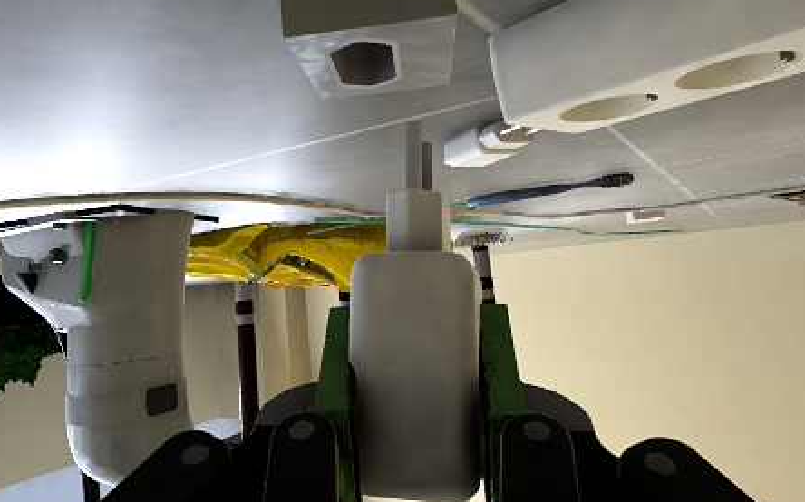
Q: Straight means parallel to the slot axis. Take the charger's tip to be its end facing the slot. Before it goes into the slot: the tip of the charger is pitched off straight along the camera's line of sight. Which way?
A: Away from the lens

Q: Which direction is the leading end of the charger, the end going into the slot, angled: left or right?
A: right

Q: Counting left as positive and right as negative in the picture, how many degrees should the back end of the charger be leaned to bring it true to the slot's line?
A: -6.0°

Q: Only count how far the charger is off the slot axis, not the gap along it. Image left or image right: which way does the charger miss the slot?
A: Image right
